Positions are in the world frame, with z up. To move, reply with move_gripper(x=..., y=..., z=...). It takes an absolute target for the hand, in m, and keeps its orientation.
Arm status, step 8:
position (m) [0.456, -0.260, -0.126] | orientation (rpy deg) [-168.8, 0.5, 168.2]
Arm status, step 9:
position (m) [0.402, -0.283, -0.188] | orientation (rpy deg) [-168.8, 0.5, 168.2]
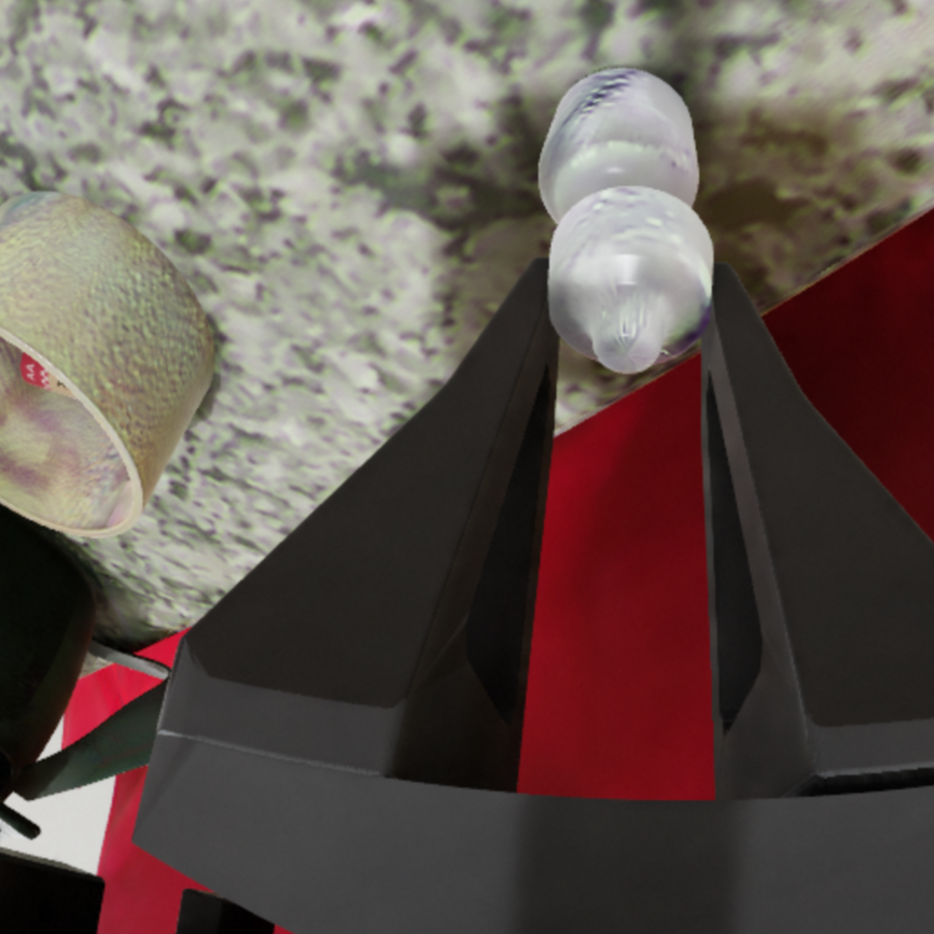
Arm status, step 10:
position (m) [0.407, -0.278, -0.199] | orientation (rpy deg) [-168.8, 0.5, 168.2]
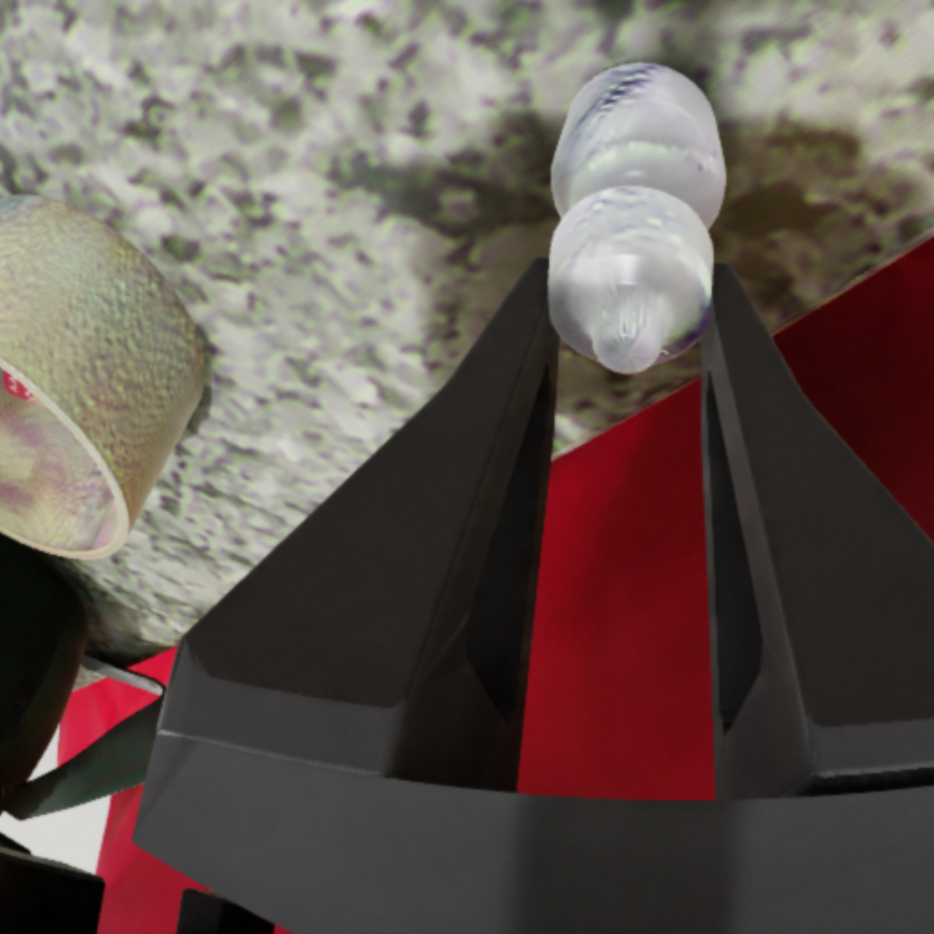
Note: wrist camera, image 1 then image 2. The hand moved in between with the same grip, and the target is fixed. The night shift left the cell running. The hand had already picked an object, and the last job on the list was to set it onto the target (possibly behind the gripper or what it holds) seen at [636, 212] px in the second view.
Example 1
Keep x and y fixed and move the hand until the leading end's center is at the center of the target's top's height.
move_gripper(x=0.407, y=-0.278, z=-0.215)
